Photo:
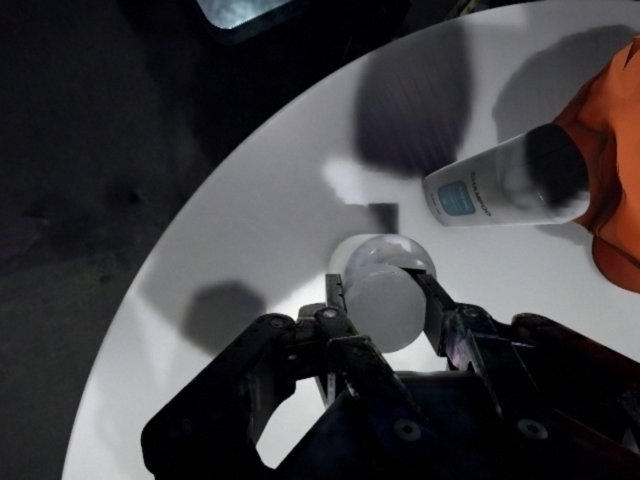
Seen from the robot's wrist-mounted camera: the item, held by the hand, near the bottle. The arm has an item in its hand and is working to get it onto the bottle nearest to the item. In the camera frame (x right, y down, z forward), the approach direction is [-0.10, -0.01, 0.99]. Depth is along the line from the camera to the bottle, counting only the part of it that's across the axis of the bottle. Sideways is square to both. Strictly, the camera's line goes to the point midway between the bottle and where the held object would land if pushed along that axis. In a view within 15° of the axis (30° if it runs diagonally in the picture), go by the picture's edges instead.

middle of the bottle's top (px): (404, 288)
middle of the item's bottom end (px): (377, 299)
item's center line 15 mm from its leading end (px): (383, 312)
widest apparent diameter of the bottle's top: 63 px
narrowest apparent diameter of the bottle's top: 60 px
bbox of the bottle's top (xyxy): [374, 256, 435, 319]
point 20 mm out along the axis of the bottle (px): (420, 295)
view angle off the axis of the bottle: 21 deg
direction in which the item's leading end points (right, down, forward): [-0.02, -0.23, 0.97]
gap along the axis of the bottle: 6.7 mm
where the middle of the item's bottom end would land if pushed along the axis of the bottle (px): (373, 296)

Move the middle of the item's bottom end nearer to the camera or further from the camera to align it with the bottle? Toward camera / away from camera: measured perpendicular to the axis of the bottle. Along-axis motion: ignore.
further

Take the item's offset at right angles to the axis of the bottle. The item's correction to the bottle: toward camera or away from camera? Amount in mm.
Away from camera, 12.3 mm.

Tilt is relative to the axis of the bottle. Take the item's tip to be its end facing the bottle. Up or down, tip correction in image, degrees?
Down 13°

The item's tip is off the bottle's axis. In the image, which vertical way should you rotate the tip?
Down
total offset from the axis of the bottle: 16.7 mm
